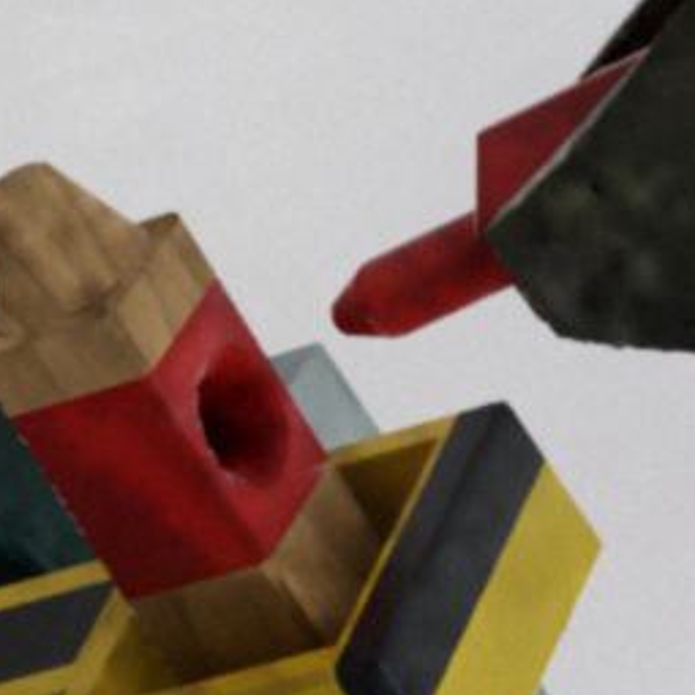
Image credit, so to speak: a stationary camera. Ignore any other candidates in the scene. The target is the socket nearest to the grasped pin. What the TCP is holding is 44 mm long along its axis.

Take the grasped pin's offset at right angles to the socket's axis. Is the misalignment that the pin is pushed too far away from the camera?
No

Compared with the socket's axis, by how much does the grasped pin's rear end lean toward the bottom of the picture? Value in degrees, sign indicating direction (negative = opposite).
-7

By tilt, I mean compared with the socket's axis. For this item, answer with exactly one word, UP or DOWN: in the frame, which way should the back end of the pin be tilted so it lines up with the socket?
DOWN

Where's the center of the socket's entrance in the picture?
(243, 416)

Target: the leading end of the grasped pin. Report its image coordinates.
(341, 319)

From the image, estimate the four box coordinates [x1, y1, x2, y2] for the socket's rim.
[201, 350, 284, 482]

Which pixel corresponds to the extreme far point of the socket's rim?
(280, 405)

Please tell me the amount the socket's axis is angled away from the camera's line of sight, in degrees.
55

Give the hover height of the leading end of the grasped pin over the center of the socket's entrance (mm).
14

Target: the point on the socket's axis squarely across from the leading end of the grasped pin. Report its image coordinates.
(379, 376)

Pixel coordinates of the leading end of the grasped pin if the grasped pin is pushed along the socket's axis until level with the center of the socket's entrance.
(205, 360)
